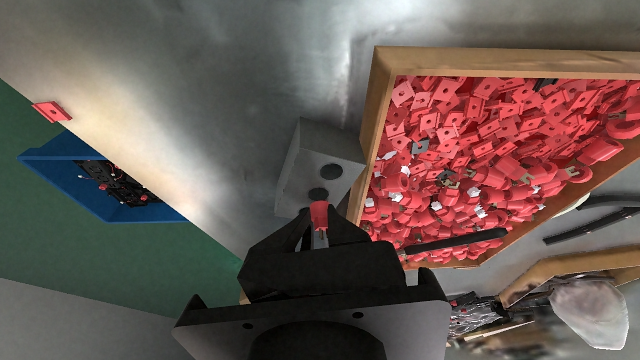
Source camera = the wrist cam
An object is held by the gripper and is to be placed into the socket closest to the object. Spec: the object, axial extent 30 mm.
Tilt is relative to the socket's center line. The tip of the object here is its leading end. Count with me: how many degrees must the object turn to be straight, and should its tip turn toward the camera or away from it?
15 degrees, away from the camera.
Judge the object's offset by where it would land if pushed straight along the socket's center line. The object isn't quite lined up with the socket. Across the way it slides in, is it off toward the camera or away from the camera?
away
